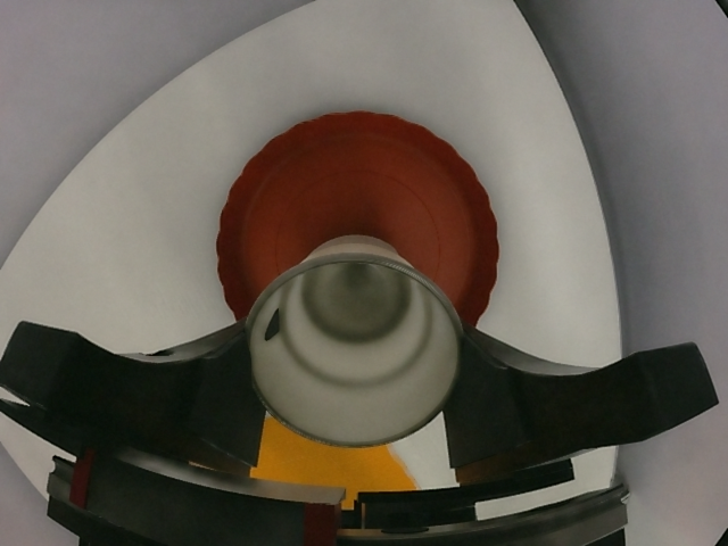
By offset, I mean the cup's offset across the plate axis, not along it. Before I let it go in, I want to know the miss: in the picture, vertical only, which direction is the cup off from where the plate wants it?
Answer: Down
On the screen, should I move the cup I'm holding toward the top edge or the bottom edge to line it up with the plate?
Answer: top
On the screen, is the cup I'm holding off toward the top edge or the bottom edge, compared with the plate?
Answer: bottom
